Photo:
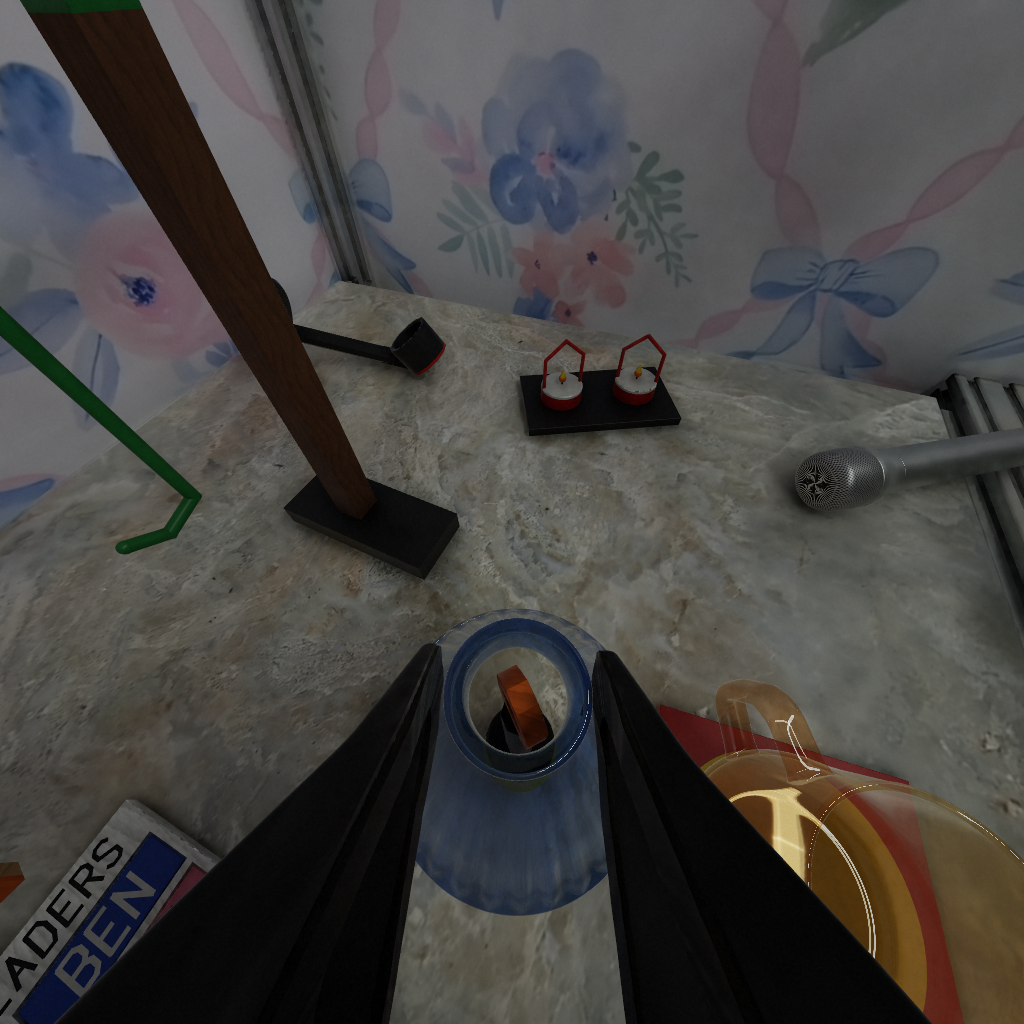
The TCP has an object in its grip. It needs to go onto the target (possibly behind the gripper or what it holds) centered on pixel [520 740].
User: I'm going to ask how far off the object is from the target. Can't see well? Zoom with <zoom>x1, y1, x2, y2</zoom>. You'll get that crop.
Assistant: <zoom>300, 540, 750, 990</zoom>
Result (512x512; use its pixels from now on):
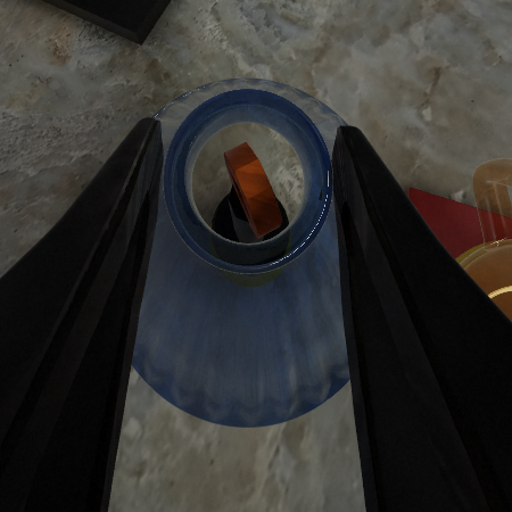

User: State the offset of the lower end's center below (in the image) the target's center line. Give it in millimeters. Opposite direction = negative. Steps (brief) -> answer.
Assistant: Lower end at (245, 220), target at (250, 228)
Gap along the axis ≈ 22.5 mm
Pushed straight on, it lands at (246, 228)
Its miss has a component of 0.1 px toward the top of the picture
Scale that way ≈ 3.11 px/mm
Offset = 0.1 / 3.11 = 0.0 mm
Answer: 0.0

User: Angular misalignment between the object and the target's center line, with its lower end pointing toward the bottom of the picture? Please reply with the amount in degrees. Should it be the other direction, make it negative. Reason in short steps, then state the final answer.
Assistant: Lower end at (245, 220)
50 mm back along its center line: (247, 195)
If it were straight, that would be at (245, 192)
The difference has a component of 3.1 px toward the bottom of the picture
At about 4.64 px/mm, that's 3.1 / 4.64 = 0.7 mm
Its upper end leans asin(0.7 / 50) = 1° that way, so its lower end points toward the top of the picture
Answer: -1

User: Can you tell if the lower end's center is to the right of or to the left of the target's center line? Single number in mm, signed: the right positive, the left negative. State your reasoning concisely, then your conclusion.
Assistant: Lower end at (245, 220), target at (250, 228)
Gap along the axis ≈ 22.5 mm
Pushed straight on, it lands at (246, 228)
Its miss has a component of 4.3 px to the left
Scale that way ≈ 2.71 px/mm
Offset = 4.3 / 2.71 = 1.6 mm
Answer: -1.6

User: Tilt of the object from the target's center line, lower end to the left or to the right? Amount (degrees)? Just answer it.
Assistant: left, 1°
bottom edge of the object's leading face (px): (247, 426)
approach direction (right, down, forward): [0.01, 0.59, 0.81]
